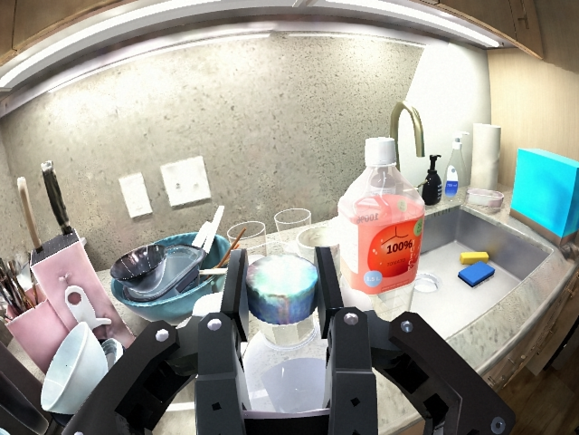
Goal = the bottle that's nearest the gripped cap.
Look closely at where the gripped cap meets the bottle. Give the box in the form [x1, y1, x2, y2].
[230, 240, 340, 350]
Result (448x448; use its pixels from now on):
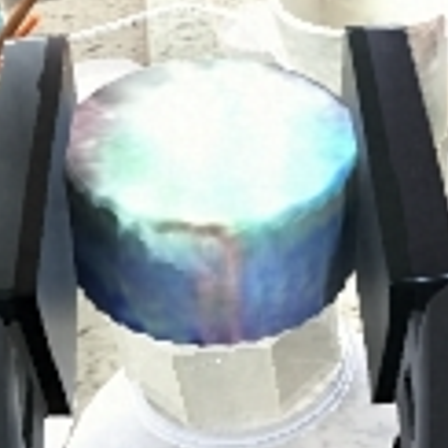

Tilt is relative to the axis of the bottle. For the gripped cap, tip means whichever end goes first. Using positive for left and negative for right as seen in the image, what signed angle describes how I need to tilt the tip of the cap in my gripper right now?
-6.8°

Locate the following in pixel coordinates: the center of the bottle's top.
x=220, y=270

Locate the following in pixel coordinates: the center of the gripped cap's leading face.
x=212, y=244

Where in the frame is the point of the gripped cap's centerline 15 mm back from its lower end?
x=209, y=139

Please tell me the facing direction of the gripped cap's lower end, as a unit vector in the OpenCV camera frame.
[0.01, 0.93, 0.37]

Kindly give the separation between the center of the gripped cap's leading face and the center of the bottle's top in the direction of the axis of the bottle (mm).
4.5 mm

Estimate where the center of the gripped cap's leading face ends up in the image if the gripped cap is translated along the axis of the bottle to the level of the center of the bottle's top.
x=218, y=272

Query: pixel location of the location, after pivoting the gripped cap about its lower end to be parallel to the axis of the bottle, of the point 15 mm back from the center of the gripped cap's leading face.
x=193, y=141
